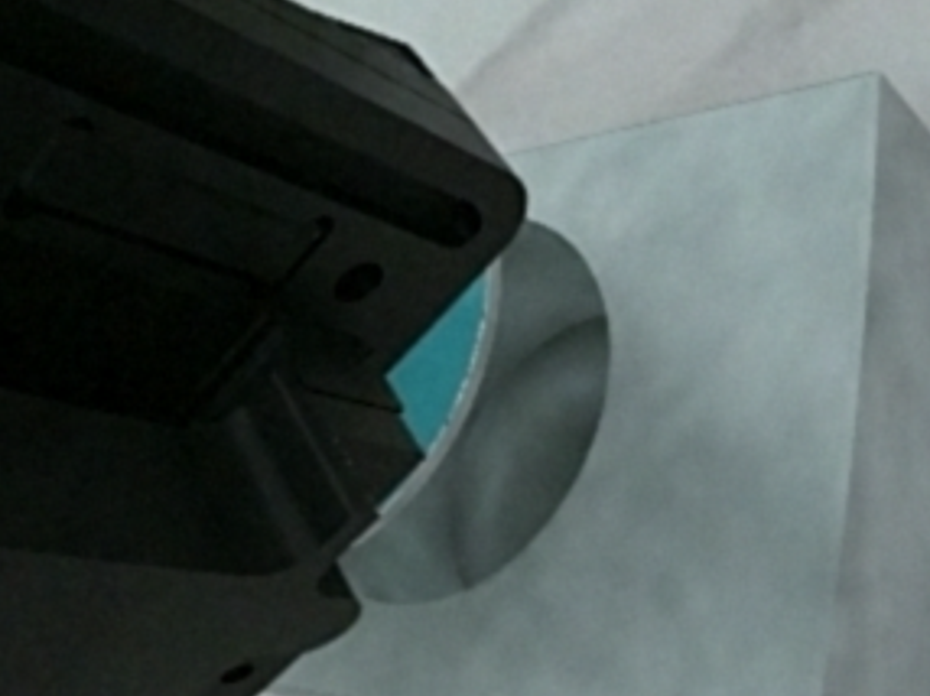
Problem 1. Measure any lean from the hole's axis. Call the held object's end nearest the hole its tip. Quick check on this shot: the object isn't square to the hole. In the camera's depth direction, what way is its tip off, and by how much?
Toward the camera, 2°
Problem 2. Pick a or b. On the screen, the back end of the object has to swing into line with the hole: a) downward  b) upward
b
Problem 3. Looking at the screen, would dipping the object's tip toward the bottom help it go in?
Yes
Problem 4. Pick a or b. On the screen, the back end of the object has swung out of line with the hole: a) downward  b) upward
a
